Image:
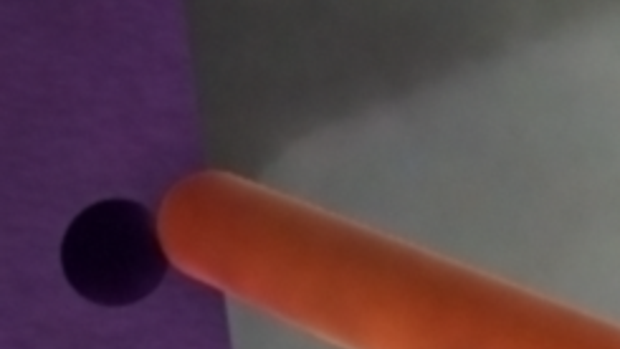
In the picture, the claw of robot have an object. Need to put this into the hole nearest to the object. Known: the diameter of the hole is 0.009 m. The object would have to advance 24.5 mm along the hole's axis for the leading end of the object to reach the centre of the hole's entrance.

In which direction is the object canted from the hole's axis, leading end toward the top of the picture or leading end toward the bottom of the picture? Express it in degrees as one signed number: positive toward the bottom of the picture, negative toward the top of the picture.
-1

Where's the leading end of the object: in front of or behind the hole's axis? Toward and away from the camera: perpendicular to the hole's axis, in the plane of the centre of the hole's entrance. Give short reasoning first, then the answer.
Leading end at [210, 224], hole at [116, 252]
Gap along the axis ≈ 24.5 mm
Pushed straight in, it lands at [92, 179]
Its miss has a component of 51.7 px toward the viewer
Scale that way ≈ 12.23 px/mm
Offset = 51.7 / 12.23 = 4.2 mm
Answer: In front

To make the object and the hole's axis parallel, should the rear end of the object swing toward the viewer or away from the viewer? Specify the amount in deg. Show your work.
If it were straight, the object would be seen about 23° from end-on
It's seen about 22° from end-on
Its rear end leans 23 - 22 = 1° toward the viewer, so its leading end points away from the viewer
Answer: 1° away

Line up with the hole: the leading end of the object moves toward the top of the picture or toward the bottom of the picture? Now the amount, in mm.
4.8 mm down
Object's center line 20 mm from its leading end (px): [312, 268]
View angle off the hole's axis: 22°
